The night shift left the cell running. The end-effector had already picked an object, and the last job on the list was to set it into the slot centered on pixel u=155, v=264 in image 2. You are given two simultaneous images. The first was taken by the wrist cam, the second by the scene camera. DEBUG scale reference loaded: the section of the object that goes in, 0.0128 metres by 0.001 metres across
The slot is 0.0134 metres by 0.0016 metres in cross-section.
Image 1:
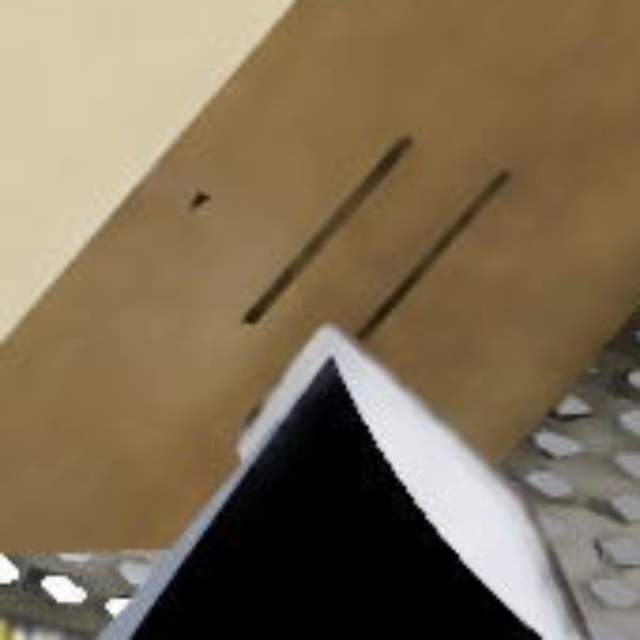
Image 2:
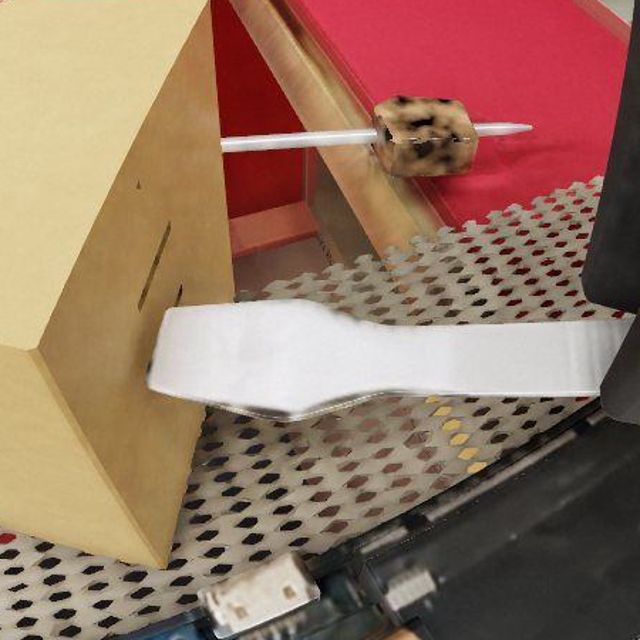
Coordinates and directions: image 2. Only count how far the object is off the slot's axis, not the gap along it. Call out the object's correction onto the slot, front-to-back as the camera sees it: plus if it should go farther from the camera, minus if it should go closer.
+2 mm
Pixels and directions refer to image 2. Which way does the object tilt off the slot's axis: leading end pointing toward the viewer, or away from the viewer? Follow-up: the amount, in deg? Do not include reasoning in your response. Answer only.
4.9° away
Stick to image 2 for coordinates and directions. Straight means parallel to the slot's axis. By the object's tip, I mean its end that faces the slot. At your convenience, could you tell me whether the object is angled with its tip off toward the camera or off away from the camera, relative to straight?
Away
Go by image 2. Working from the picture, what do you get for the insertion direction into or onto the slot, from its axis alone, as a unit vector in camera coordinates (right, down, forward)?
[-0.99, -0.11, 0.11]
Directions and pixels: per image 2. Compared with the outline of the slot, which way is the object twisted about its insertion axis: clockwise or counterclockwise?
It's twisted counterclockwise.
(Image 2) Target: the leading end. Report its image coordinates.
[150, 348]
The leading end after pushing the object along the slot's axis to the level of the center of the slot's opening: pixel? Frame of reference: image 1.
[260, 359]
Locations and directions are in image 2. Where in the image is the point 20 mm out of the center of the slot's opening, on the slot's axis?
[325, 286]
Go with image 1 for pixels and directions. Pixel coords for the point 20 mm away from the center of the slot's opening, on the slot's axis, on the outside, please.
[574, 504]
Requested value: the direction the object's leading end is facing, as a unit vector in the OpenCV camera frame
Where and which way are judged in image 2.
[-0.98, 0.01, 0.18]
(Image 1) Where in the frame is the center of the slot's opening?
[328, 231]
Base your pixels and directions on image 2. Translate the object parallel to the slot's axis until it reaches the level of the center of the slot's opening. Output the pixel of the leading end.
[139, 346]
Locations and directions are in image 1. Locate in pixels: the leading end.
[274, 375]
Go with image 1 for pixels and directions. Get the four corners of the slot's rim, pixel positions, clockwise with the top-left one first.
[403, 134], [417, 139], [254, 324], [239, 322]
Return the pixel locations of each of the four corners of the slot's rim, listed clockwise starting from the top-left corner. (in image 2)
[169, 219], [171, 228], [139, 314], [137, 305]
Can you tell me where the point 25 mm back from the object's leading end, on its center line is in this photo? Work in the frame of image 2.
[372, 358]
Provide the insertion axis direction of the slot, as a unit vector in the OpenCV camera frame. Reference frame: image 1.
[-0.66, -0.64, 0.40]
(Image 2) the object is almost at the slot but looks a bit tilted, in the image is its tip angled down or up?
its tip is angled down.
